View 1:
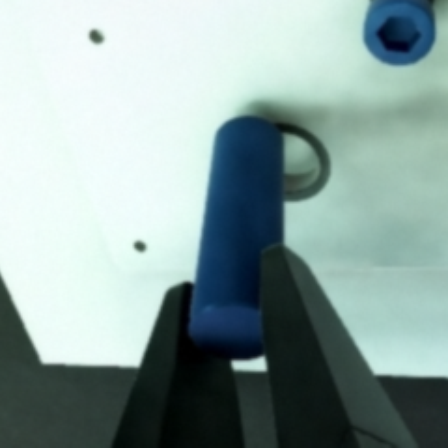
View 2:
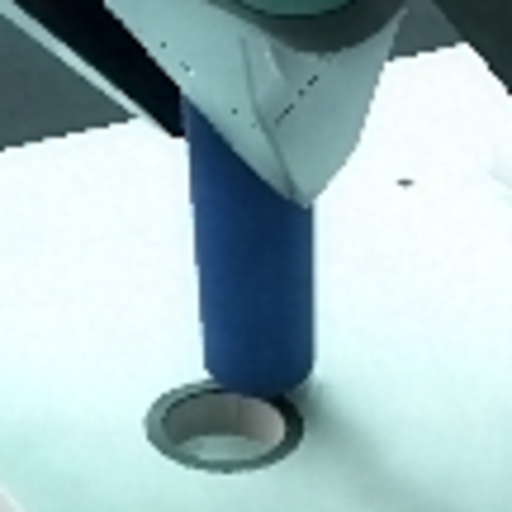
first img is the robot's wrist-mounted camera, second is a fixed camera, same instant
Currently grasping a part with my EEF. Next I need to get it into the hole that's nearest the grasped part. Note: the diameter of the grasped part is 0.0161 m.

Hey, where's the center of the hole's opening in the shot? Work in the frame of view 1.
[284, 163]

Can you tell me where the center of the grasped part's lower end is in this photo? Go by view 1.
[249, 142]

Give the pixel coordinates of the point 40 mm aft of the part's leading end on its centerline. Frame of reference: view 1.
[239, 288]

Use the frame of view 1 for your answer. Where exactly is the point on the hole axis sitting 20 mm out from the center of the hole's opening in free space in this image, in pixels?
[267, 216]

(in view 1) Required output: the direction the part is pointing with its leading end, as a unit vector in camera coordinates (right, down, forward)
[0.03, -0.57, 0.82]

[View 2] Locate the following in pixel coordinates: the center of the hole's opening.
[224, 424]

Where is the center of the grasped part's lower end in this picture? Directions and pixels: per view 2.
[259, 358]

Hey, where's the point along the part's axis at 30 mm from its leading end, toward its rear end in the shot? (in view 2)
[253, 193]

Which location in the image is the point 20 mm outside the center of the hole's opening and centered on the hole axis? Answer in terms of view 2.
[227, 300]

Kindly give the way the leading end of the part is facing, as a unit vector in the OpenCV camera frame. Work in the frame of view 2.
[-0.04, 0.59, 0.81]

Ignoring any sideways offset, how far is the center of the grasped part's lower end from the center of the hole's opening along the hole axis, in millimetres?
5 mm

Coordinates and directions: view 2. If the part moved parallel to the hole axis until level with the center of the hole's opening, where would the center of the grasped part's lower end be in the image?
[258, 385]

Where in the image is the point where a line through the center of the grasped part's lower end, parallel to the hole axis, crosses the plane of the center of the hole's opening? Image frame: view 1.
[253, 131]

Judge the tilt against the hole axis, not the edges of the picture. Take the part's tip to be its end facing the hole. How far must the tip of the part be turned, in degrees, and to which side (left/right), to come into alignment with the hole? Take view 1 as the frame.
12 degrees, right

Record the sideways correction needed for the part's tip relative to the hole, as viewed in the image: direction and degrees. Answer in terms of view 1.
Right, 12°

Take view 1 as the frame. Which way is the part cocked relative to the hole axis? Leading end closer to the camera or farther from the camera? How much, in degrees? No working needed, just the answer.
Closer, 5 degrees

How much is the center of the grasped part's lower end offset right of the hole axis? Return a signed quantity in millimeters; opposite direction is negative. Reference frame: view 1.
-9

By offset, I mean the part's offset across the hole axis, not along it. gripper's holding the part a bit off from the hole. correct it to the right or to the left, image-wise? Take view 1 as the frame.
to the right

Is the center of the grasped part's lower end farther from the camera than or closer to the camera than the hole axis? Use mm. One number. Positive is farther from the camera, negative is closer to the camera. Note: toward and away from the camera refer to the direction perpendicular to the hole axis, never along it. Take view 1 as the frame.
-5

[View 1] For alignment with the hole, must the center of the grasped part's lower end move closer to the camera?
No
